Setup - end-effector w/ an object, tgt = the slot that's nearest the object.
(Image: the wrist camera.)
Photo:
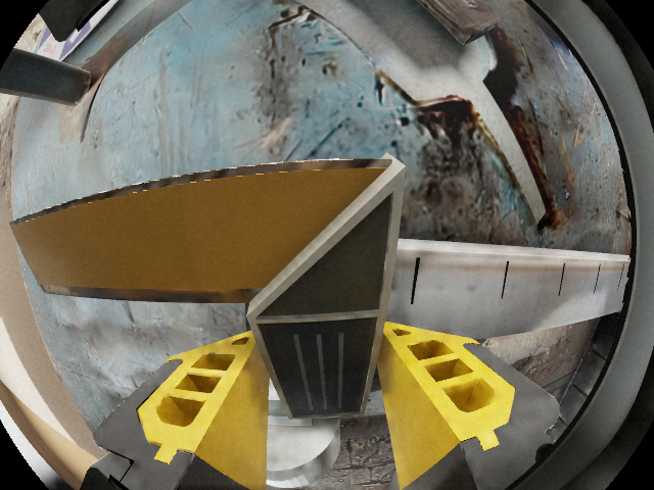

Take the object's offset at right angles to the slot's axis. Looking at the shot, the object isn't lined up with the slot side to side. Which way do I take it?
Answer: Left

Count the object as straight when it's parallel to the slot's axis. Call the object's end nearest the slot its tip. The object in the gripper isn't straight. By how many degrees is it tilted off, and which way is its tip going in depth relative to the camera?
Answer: 8°, tip away from the camera

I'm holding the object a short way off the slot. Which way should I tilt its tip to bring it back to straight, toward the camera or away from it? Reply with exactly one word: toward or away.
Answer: toward

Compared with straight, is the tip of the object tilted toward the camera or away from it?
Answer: The tip is tilted 8° away from the camera.

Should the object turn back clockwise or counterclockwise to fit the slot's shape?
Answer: clockwise
